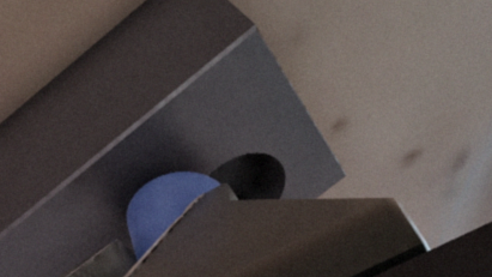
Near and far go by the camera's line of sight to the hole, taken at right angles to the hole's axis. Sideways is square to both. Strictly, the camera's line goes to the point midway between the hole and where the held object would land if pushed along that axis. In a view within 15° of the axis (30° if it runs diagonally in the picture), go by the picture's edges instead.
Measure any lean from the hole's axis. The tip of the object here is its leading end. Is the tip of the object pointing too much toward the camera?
No
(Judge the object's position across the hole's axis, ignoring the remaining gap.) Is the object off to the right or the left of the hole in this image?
The left
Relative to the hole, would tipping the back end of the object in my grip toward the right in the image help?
Yes
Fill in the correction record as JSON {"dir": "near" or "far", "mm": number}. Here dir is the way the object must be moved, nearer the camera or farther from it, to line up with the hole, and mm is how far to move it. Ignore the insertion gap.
{"dir": "far", "mm": 11.2}
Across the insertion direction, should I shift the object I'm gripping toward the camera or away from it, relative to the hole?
I should shift it away from the camera.
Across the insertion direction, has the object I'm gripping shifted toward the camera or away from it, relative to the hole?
It has shifted toward the camera.
